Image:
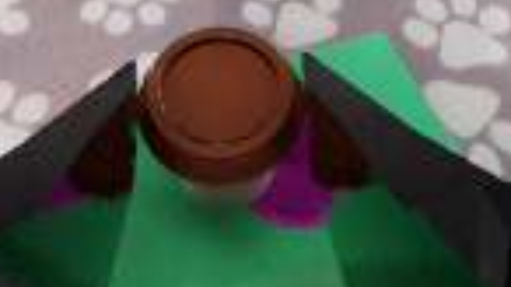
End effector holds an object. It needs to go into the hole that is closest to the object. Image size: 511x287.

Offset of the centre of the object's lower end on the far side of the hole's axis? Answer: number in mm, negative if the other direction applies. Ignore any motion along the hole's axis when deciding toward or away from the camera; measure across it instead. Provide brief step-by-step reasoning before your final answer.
Leading end at [226, 164], hole at [297, 164]
Gap along the axis ≈ 2.5 mm
Pushed straight in, it lands at [226, 170]
Its miss has a component of 7.4 px towards the camera
Scale that way ≈ 4.24 px/mm
Offset = 7.4 / 4.24 = 1.7 mm
=> -1.7
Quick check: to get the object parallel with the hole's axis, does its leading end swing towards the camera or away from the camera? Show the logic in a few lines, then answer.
Leading end at [226, 164]
30 mm back along its center line: [219, 93]
If it were straight, that would be at [220, 73]
The difference has a component of 19.3 px towards the camera
At about 4.47 px/mm, that's 19.3 / 4.47 = 4.3 mm
Its tail end leans asin(4.3 / 30) = 8° that way, so its leading end points away from the camera
=> Towards
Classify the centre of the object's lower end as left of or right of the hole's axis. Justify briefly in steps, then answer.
Leading end at [226, 164], hole at [297, 164]
Gap along the axis ≈ 2.5 mm
Pushed straight in, it lands at [226, 170]
Its miss has a component of 70.6 px left
Scale that way ≈ 4.7 px/mm
Offset = 70.6 / 4.7 = 15.0 mm
=> Left
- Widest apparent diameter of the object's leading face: 95 px
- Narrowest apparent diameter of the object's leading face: 91 px
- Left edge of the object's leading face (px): [179, 163]
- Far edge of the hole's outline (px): [294, 115]
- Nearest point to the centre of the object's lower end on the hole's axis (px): [297, 157]
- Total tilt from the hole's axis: 8 deg
